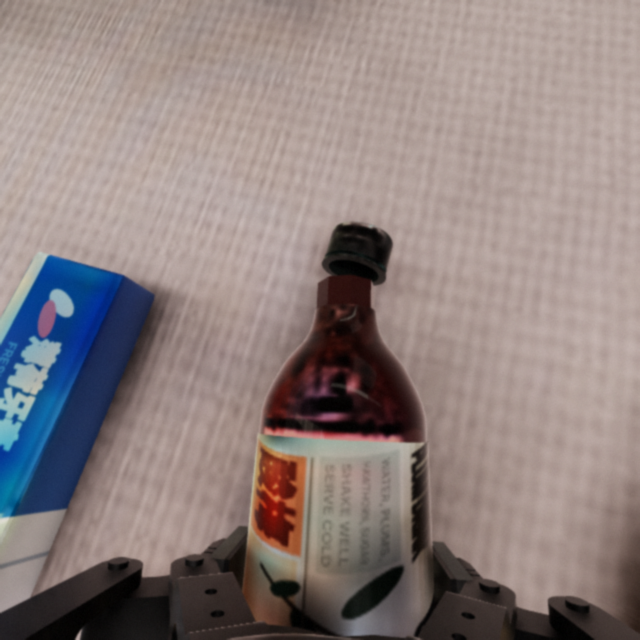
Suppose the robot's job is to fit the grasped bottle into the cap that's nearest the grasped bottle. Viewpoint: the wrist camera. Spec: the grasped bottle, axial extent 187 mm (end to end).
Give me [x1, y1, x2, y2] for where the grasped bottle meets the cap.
[240, 200, 530, 490]
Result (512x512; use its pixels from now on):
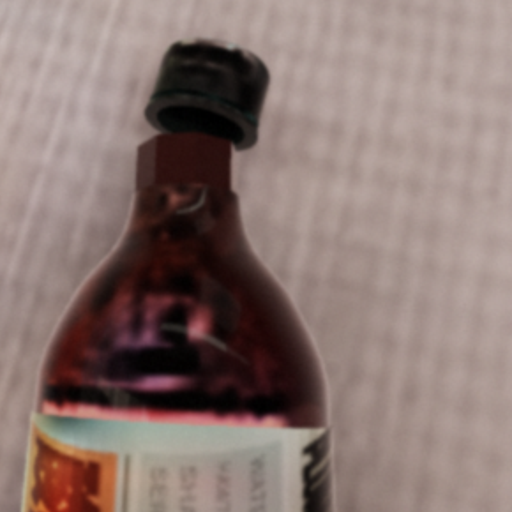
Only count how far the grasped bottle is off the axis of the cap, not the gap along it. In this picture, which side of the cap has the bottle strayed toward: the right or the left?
It has strayed toward the left.
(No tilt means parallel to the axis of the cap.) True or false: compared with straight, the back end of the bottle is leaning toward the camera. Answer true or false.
true
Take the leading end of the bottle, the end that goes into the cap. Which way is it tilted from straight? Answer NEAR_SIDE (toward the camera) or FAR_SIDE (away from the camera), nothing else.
FAR_SIDE
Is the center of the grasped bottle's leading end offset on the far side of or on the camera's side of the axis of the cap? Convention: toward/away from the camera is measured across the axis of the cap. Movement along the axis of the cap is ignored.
camera's side
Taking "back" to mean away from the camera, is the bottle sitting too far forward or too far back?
too far forward
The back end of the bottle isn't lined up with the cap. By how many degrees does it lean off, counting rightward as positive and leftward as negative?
+13°
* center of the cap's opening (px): (200, 127)
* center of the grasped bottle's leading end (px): (187, 150)
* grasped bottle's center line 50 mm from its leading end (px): (181, 366)
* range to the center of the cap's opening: 16.8 cm
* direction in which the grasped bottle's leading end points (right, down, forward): [0.05, -0.96, 0.27]
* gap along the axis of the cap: 10.1 mm
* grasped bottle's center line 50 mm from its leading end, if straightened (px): (130, 357)
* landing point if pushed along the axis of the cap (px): (198, 112)
